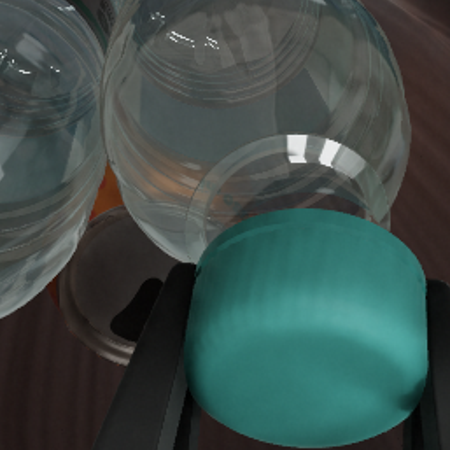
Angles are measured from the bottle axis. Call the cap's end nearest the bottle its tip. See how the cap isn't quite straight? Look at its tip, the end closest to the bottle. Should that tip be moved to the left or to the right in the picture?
Left
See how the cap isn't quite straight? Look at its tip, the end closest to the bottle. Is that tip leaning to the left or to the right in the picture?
Right
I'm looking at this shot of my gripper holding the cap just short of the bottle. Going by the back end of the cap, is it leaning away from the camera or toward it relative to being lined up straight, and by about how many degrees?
Away from the camera, 13°
